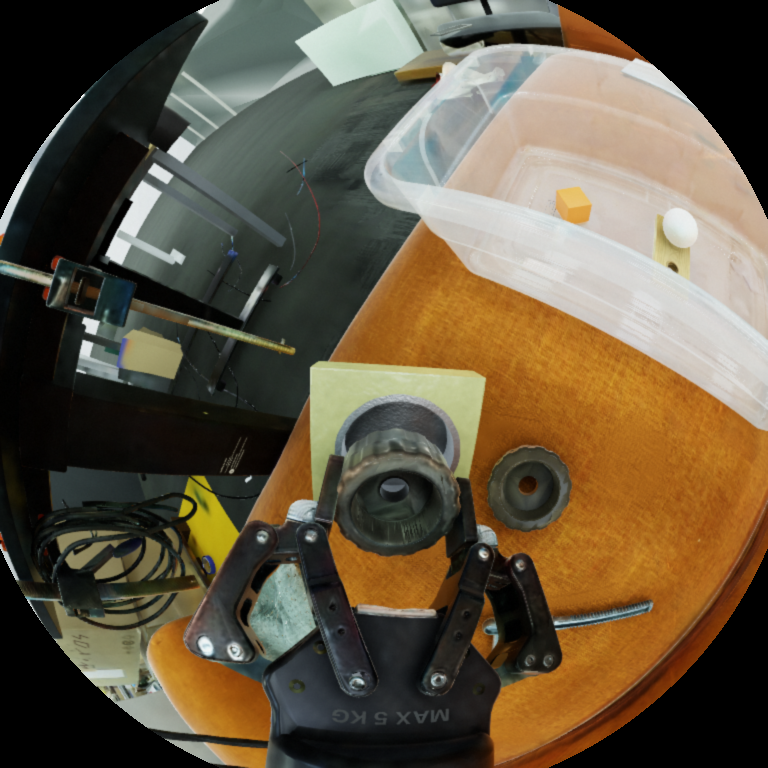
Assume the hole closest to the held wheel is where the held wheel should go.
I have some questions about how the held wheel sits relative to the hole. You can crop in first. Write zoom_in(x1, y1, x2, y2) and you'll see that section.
zoom_in(270, 300, 500, 530)
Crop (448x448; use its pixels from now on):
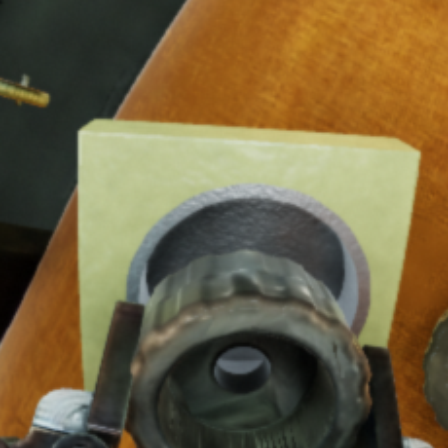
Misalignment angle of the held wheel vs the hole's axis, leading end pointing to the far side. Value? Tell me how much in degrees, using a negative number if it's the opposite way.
4
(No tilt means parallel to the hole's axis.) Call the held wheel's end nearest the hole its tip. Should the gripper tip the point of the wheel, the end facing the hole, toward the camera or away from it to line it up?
Toward the camera
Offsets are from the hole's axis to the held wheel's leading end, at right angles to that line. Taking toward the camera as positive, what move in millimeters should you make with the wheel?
9 mm
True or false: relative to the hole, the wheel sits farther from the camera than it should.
True
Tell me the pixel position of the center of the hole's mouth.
(249, 303)
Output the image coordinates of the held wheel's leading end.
(239, 351)
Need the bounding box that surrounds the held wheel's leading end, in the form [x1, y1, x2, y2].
[132, 249, 345, 436]
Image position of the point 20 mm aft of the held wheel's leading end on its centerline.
(244, 389)
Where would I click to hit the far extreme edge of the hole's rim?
(258, 392)
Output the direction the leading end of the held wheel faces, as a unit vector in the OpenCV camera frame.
[-0.03, -0.16, 0.99]
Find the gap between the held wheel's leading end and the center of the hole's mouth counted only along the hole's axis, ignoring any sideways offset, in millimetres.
12 mm
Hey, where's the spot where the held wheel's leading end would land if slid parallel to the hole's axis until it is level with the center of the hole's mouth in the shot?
(238, 330)
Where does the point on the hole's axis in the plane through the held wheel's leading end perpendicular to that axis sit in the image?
(252, 323)
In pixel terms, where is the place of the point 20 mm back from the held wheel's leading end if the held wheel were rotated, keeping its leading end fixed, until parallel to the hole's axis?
(243, 393)
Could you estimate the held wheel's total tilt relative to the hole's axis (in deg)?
4°
